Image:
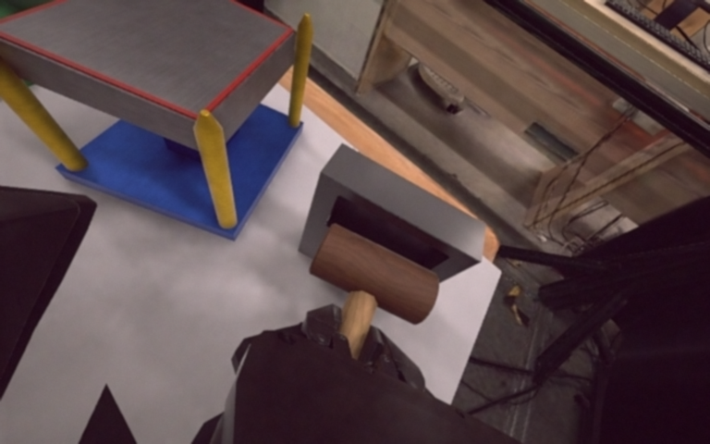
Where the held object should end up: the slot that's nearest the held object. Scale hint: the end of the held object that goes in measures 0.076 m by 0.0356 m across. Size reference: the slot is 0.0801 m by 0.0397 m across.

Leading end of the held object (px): (382, 249)
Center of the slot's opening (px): (382, 239)
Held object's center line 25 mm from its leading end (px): (369, 283)
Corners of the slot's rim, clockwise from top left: (338, 194), (451, 257), (418, 277), (324, 225)
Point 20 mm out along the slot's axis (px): (372, 263)
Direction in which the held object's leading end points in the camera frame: [0.39, -0.81, 0.44]
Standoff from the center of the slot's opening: 4.7 mm
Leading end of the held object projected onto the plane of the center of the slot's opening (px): (384, 244)
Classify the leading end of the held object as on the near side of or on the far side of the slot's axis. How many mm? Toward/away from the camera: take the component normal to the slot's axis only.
Far side, 4.1 mm
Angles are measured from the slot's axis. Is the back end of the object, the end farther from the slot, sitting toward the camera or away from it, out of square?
Away from it
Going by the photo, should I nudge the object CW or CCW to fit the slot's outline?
Nudge it 2° CW.
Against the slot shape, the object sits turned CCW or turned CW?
CCW
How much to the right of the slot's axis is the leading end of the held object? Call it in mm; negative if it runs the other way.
2.6
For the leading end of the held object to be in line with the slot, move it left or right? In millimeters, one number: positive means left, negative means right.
2.6
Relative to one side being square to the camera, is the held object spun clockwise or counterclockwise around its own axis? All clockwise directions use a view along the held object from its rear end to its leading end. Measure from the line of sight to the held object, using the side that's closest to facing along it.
Clockwise
